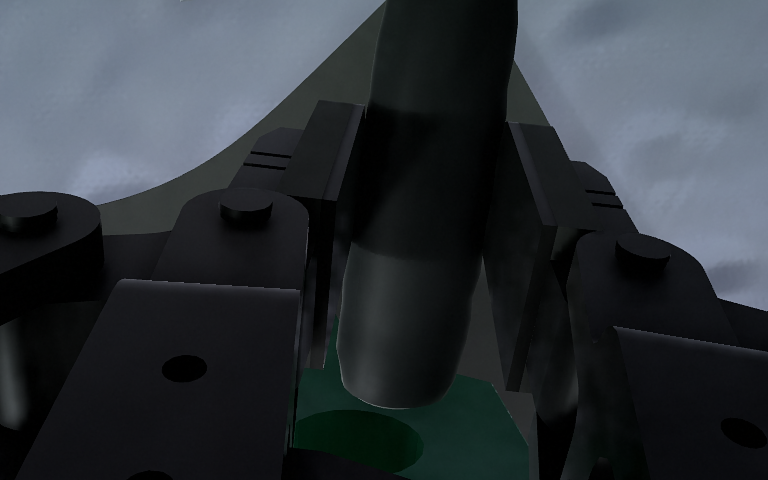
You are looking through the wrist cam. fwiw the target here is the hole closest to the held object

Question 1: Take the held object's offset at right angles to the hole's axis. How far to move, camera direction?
1 mm away from the camera.

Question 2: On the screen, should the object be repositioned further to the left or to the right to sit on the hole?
It should be repositioned further to the left.

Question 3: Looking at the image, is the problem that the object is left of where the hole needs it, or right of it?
It's right of it.

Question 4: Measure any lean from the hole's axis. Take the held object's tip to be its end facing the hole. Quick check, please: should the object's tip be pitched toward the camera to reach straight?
Yes

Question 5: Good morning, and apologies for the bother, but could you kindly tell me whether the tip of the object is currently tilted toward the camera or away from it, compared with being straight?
Away

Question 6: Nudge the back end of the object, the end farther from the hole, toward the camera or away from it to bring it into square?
Away from it

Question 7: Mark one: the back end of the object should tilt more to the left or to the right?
left

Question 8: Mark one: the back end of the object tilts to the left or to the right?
right

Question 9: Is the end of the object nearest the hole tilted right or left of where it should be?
left
